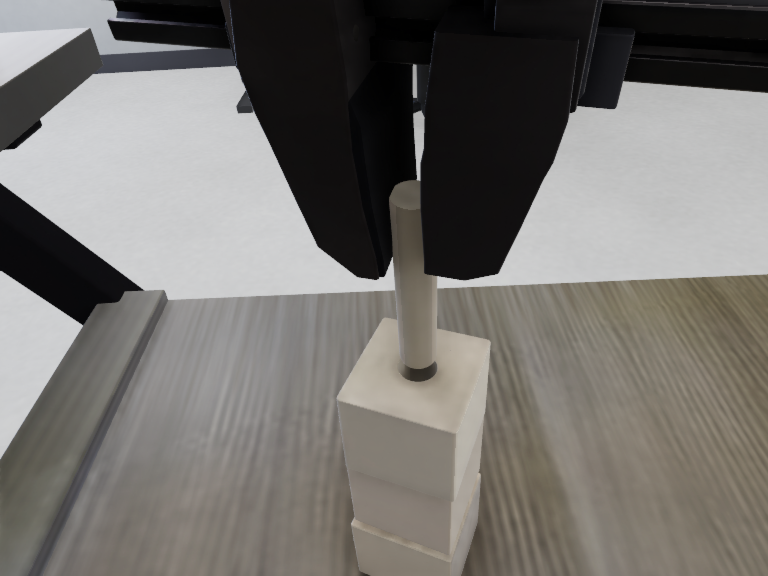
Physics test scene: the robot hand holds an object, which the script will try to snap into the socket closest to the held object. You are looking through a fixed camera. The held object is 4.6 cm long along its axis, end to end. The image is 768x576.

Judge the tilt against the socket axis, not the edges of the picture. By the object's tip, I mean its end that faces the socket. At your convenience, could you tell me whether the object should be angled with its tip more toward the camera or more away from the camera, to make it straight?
Toward

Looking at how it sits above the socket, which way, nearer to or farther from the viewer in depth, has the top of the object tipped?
Toward the viewer

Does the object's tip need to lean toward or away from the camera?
It needs to lean toward the camera.
